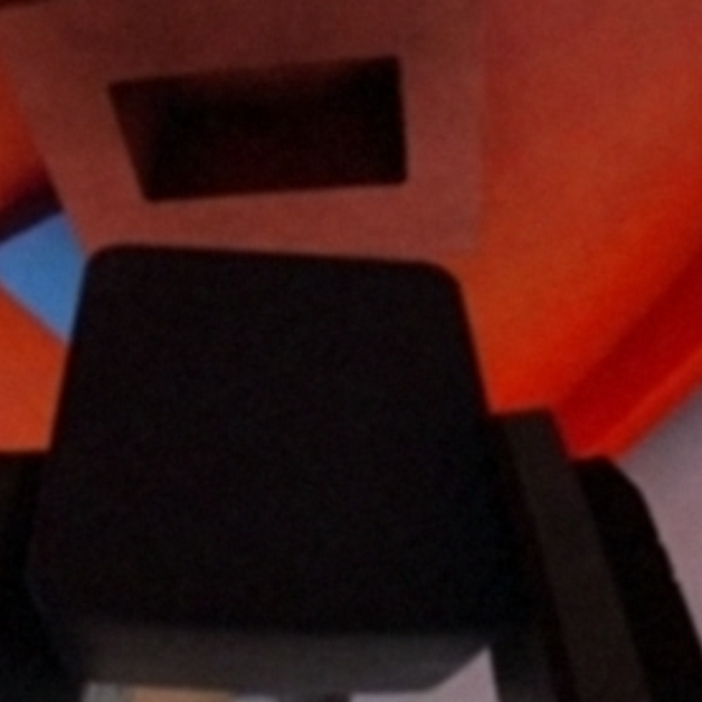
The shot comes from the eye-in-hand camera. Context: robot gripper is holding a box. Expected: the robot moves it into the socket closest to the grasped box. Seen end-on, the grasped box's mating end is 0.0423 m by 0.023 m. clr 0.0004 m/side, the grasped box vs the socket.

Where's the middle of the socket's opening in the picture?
(261, 133)
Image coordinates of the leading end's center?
(266, 313)
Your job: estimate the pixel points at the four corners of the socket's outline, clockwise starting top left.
(104, 83), (400, 53), (408, 184), (145, 203)
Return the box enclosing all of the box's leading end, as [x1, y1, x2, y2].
[94, 236, 450, 376]
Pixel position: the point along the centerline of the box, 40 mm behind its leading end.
(271, 637)
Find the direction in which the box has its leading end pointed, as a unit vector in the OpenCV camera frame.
[0.01, -0.74, 0.68]
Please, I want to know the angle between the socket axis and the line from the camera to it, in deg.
36.6°
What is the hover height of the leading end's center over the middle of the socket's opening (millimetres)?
33.7 mm
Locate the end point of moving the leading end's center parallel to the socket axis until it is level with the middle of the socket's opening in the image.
(281, 145)
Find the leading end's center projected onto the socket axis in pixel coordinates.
(241, 301)
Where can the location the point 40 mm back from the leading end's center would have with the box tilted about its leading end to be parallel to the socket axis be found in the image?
(233, 637)
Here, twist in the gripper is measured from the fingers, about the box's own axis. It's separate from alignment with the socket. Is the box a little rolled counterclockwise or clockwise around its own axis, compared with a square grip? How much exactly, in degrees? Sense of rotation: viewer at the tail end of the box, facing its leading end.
clockwise, 13.5°
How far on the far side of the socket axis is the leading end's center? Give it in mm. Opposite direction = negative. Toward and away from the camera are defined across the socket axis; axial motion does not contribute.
1.7
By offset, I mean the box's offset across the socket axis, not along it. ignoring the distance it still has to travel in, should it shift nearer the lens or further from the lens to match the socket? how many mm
nearer the lens, 1.7 mm
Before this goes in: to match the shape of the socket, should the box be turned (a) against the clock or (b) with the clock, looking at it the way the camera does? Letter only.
a
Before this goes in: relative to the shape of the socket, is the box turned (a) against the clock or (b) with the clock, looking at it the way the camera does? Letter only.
b
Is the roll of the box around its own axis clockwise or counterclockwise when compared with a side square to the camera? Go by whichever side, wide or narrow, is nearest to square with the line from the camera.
clockwise
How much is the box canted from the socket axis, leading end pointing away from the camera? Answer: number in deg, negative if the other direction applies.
1.2
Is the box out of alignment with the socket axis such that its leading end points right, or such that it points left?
left
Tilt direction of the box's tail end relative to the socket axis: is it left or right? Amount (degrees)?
right, 4.9°
